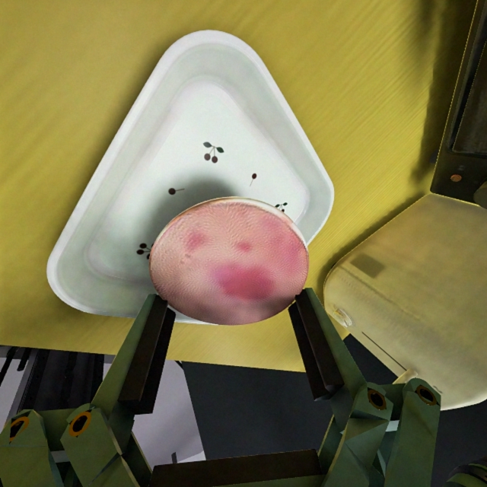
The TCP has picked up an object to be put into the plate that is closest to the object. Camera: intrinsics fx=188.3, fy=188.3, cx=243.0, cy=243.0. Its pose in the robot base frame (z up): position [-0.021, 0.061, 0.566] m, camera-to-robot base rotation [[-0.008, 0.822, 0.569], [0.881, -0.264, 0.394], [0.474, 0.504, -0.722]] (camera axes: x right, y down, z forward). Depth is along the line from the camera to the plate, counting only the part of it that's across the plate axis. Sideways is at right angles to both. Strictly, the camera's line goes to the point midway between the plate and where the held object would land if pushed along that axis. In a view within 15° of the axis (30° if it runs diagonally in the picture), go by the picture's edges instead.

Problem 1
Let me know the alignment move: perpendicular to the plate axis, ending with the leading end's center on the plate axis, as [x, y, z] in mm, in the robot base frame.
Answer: [-5.2, 11.7, 0.0]

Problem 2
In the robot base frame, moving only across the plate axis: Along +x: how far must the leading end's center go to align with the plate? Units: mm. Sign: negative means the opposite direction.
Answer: -5.2

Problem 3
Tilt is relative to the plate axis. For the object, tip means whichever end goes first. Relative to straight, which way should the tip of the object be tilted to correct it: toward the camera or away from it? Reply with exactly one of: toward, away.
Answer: toward

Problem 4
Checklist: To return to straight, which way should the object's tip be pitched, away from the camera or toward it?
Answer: The tip should be pitched 15° toward the camera.

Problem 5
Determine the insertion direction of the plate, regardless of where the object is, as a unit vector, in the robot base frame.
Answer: [0.00, 0.00, -1.00]

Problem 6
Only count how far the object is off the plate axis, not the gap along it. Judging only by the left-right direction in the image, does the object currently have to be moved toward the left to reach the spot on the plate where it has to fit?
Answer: No

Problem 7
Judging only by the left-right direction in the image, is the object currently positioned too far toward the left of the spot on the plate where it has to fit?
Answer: Yes

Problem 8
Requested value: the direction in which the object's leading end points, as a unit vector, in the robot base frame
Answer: [0.05, 0.41, -0.91]

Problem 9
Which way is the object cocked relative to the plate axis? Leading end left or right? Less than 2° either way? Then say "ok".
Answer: Right

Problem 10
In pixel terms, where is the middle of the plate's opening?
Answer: (232, 238)

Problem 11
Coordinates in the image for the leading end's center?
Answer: (233, 273)

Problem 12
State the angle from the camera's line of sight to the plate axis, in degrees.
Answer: 40°

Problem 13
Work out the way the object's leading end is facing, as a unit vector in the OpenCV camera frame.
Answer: [-0.07, -0.53, 0.85]

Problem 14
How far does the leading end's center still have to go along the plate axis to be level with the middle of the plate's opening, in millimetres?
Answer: 24.6 mm

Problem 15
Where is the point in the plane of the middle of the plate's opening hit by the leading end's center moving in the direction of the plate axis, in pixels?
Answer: (216, 249)
